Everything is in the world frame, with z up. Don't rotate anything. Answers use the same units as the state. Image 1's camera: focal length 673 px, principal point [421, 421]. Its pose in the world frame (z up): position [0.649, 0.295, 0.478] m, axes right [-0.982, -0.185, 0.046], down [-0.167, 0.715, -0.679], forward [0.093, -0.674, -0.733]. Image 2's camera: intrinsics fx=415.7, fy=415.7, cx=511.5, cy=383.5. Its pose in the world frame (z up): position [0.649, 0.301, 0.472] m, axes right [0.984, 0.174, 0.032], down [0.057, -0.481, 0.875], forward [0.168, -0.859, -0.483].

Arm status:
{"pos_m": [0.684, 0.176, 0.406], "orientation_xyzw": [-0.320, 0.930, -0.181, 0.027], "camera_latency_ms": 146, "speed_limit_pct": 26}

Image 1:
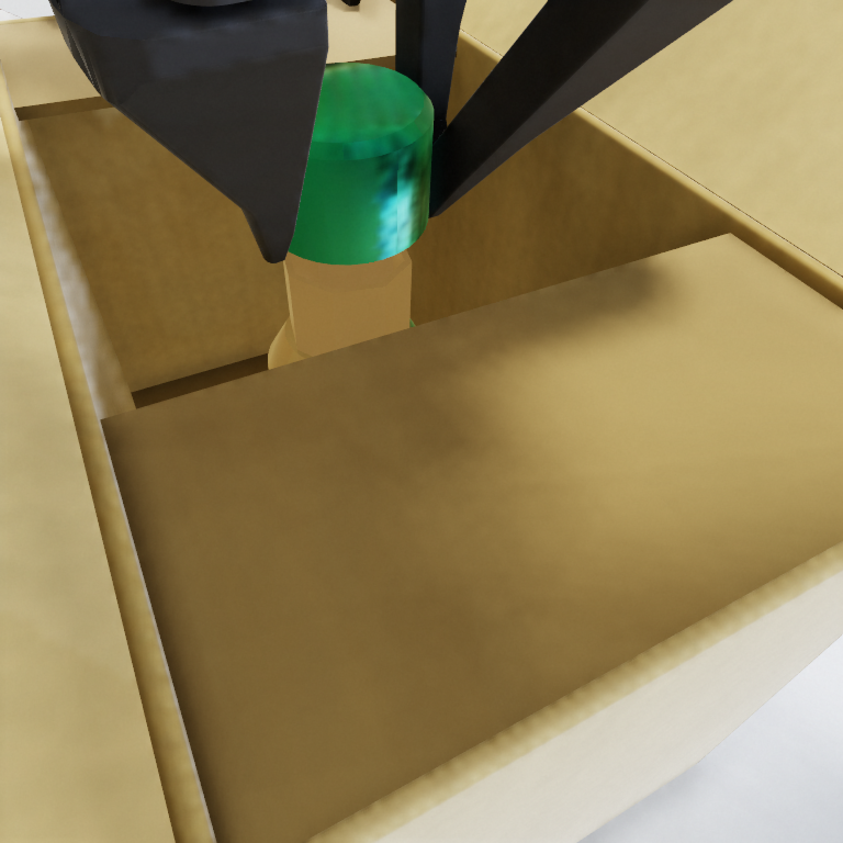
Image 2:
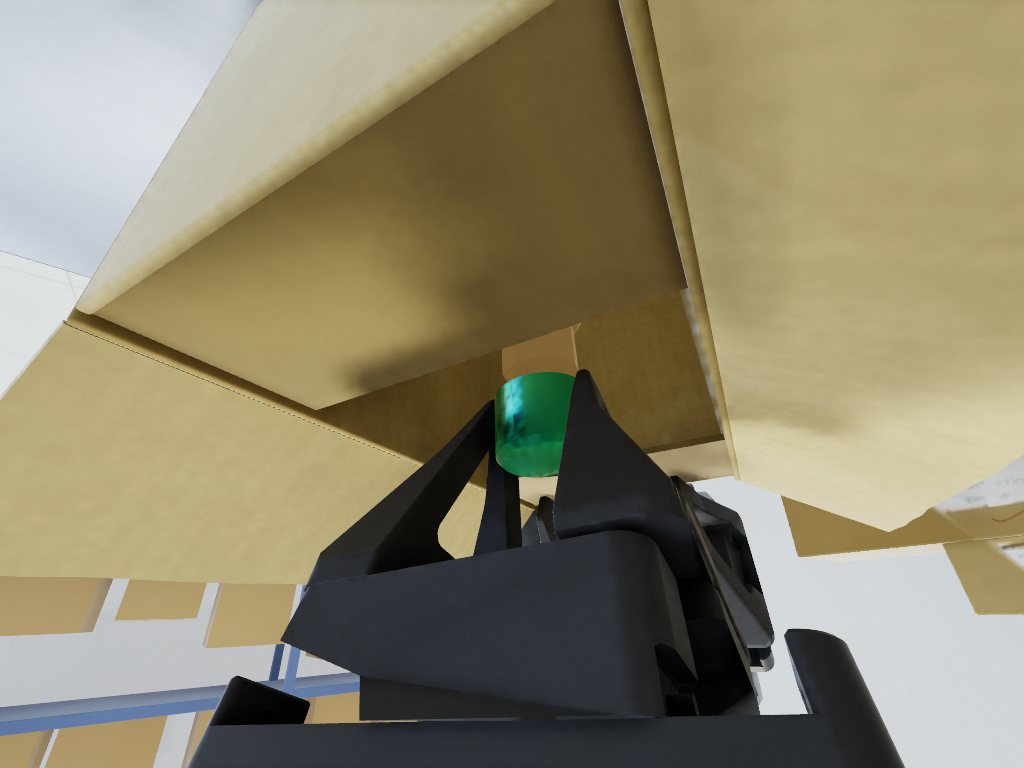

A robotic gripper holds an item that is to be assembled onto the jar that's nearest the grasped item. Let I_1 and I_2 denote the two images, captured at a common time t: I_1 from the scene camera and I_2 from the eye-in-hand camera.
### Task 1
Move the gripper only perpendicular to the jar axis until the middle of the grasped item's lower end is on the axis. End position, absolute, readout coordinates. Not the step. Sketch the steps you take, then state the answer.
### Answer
Now at [0.684, 0.176, 0.406]
Move by [0.000, 0.003, 0.000]
x: 0.684 + 0.000 = 0.684
y: 0.176 + 0.003 = 0.179
z: 0.406 + 0.000 = 0.406
Answer: [0.684, 0.179, 0.406]
